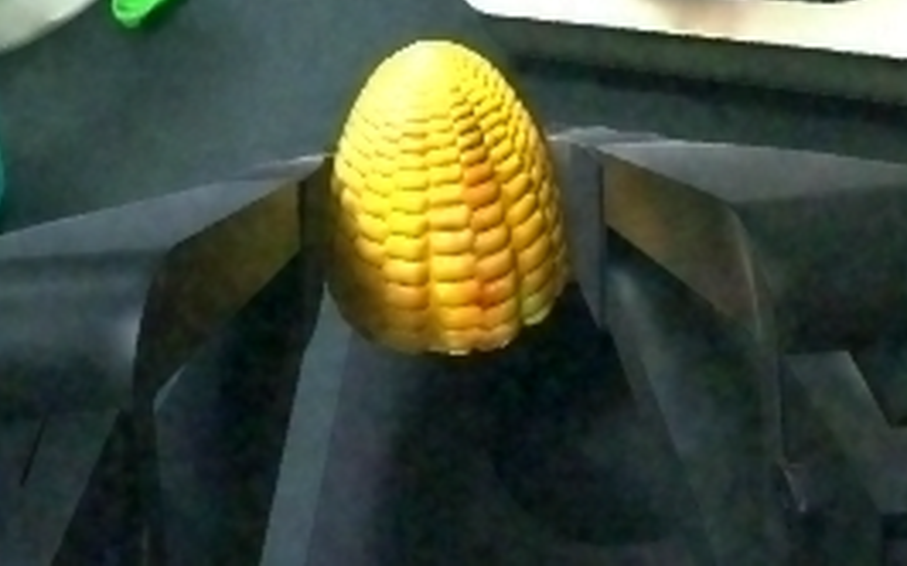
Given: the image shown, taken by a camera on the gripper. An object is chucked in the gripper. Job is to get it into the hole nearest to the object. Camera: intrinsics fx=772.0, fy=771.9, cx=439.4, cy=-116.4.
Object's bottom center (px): [447, 260]
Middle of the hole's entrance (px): [603, 392]
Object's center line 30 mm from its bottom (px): [433, 96]
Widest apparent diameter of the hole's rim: 277 px
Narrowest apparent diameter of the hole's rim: 256 px
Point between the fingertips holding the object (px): [436, 154]
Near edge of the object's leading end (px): [462, 361]
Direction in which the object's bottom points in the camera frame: [0.08, 0.97, 0.25]
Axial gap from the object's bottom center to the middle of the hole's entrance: 23.9 mm
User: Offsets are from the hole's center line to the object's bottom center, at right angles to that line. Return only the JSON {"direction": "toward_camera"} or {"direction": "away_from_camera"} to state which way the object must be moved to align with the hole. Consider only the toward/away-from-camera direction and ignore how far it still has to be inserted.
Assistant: {"direction": "toward_camera"}
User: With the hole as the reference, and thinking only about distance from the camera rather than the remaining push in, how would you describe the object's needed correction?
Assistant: Closer to the camera
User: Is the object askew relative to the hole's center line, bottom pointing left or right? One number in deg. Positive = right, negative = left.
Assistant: -7.9
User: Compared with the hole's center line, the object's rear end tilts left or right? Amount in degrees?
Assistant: Right, 7.9°
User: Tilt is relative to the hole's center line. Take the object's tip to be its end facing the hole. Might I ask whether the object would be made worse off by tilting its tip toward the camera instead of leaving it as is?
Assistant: Yes
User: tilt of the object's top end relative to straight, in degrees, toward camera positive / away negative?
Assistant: -8.8°
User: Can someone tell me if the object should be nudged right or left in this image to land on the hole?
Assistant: It should be nudged right.
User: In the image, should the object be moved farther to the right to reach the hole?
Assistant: Yes
